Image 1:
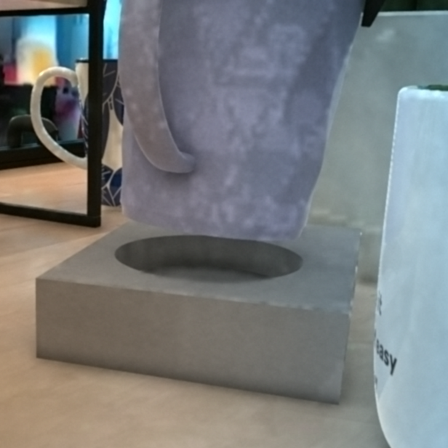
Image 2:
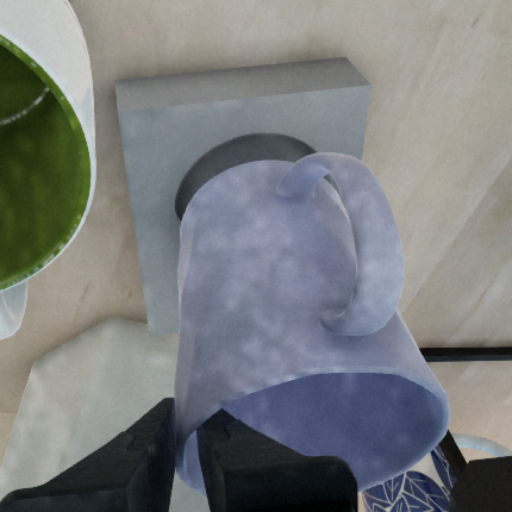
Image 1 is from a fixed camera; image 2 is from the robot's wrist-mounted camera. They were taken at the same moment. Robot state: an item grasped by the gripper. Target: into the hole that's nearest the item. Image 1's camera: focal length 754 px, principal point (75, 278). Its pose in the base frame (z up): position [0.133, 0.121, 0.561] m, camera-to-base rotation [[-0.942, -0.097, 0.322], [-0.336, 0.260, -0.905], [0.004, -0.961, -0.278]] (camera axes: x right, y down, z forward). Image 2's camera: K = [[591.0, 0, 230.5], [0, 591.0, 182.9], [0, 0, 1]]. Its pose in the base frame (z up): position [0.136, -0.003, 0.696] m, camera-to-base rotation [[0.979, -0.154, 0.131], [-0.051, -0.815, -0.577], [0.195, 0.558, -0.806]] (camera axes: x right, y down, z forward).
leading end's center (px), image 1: (209, 223)
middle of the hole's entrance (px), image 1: (207, 255)
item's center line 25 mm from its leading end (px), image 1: (219, 157)
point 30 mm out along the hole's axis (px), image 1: (211, 178)
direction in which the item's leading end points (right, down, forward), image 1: [-0.11, 0.97, 0.22]
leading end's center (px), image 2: (260, 221)
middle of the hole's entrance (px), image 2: (254, 203)
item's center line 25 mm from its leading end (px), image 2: (270, 264)
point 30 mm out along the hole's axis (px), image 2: (271, 245)
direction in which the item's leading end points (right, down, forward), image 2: [-0.12, -0.64, 0.76]
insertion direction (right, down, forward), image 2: [-0.20, -0.56, 0.81]
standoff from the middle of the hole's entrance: 12.8 mm
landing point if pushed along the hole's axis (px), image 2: (254, 204)
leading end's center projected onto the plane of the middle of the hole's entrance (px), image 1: (208, 255)

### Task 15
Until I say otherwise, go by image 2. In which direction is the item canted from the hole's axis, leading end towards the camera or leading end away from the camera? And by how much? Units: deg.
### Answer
3.7° towards

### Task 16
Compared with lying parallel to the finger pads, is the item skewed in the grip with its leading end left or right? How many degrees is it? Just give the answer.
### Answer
1.5° left

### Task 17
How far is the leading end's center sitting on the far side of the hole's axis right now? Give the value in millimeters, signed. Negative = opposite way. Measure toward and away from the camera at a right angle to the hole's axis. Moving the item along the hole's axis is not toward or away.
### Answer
+0.8

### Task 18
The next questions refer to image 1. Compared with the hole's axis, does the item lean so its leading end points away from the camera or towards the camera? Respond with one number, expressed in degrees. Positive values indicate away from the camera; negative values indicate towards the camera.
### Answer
-4.2

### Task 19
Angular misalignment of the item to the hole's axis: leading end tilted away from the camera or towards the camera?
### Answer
towards

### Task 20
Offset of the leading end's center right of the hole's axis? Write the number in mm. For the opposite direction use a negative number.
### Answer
+0.3
